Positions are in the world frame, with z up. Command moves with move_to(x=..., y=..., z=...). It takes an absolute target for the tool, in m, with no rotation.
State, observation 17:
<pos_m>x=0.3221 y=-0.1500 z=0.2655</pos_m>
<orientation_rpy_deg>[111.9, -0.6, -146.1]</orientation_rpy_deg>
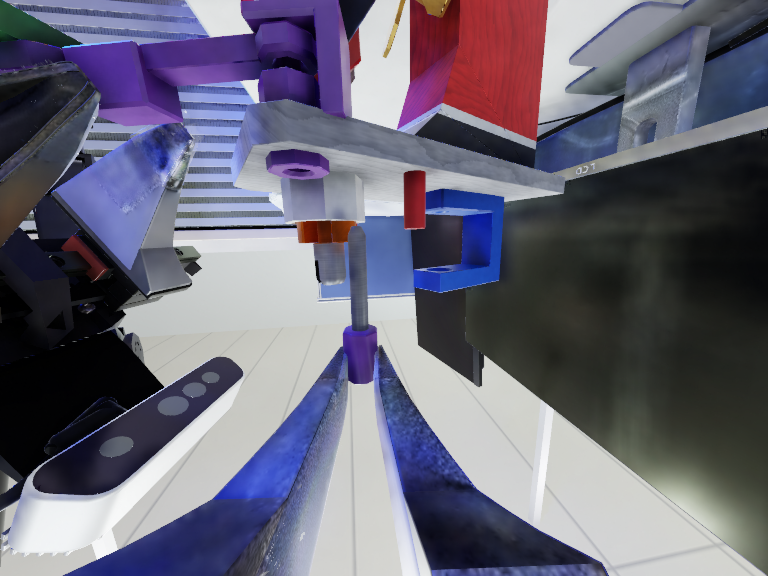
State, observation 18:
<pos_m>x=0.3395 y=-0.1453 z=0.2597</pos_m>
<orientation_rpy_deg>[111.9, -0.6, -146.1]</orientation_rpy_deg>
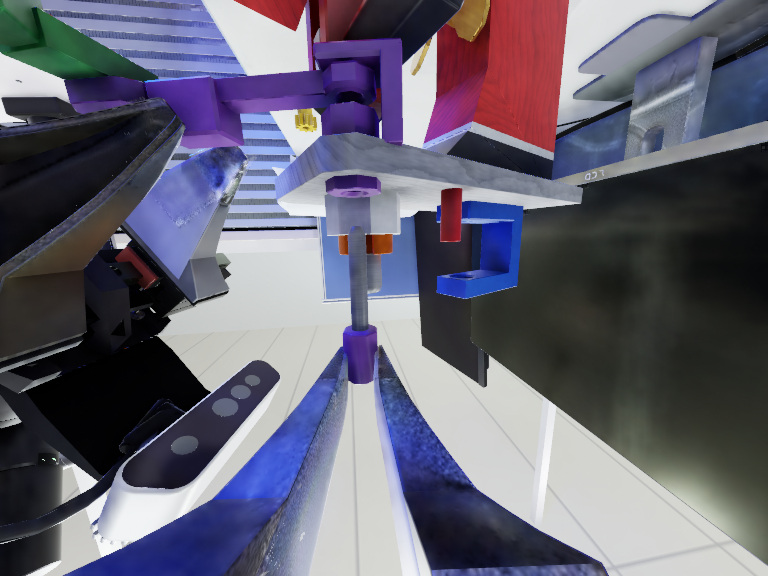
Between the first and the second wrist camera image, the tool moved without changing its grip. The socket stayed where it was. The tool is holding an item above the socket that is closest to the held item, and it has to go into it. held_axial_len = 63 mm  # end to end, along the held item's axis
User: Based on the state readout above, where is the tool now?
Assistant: x=0.3395 y=-0.1453 z=0.2597
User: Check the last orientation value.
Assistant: [111.9, -0.6, -146.1]
